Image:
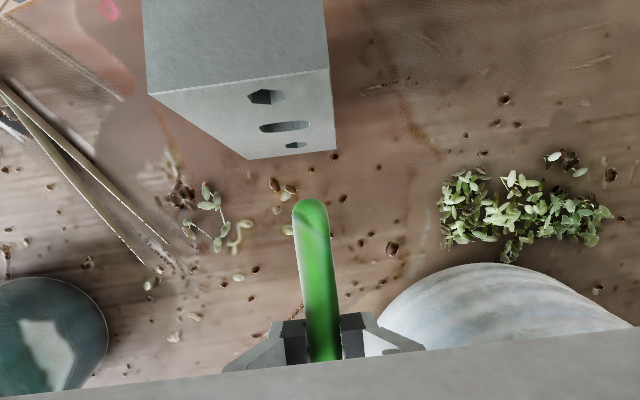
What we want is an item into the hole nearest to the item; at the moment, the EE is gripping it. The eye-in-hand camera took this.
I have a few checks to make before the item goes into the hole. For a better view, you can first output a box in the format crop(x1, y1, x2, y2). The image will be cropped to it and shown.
crop(160, 40, 460, 340)
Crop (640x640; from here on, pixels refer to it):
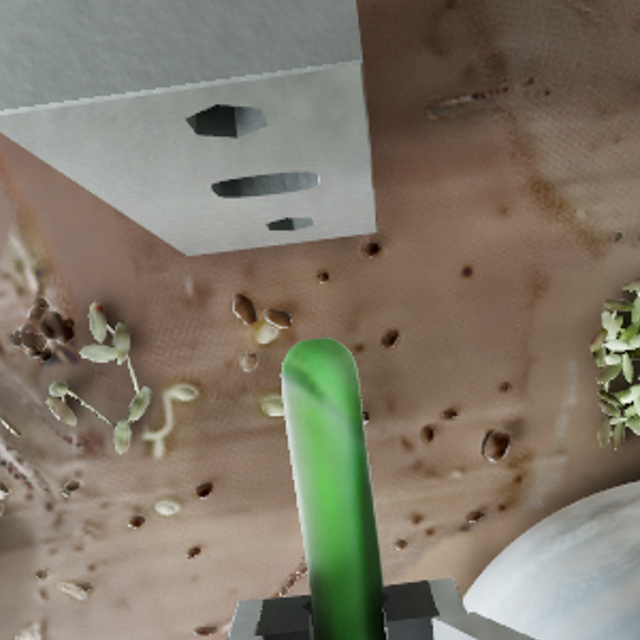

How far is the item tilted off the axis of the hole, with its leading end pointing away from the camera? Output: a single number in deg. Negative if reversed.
1

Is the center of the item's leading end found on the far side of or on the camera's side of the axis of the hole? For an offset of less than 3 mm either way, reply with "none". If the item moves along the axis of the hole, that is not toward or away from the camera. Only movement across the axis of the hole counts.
far side

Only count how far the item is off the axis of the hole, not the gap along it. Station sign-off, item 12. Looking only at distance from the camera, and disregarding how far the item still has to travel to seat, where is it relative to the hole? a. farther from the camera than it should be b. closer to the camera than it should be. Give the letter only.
a
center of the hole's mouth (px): (266, 185)
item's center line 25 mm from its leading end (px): (329, 464)
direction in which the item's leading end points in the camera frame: [-0.11, -0.99, 0.09]
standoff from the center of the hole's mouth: 30.9 mm
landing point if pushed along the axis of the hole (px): (299, 189)
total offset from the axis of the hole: 8.1 mm
